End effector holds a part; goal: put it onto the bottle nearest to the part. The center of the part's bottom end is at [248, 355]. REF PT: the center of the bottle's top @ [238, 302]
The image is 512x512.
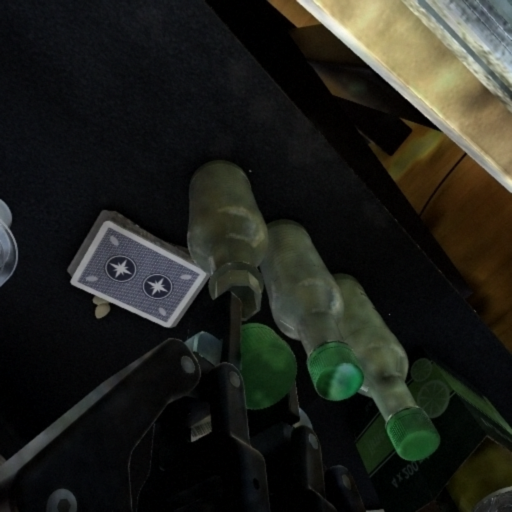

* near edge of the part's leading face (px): [241, 325]
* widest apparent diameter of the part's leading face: 71 px
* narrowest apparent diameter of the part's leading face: 58 px
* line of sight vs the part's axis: 36°
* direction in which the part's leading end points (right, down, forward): [-0.37, -0.28, 0.89]
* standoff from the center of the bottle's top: 36.8 mm
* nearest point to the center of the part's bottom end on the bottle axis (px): [248, 355]
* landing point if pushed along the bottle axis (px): [238, 301]
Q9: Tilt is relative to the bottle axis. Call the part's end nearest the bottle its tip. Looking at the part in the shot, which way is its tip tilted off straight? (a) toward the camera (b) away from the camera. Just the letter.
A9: b
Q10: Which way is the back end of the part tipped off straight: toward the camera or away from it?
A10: The back end is tipped toward the camera.
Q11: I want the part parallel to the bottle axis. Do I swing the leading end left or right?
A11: right
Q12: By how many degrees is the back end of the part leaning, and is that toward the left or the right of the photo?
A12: 15°, toward the right.
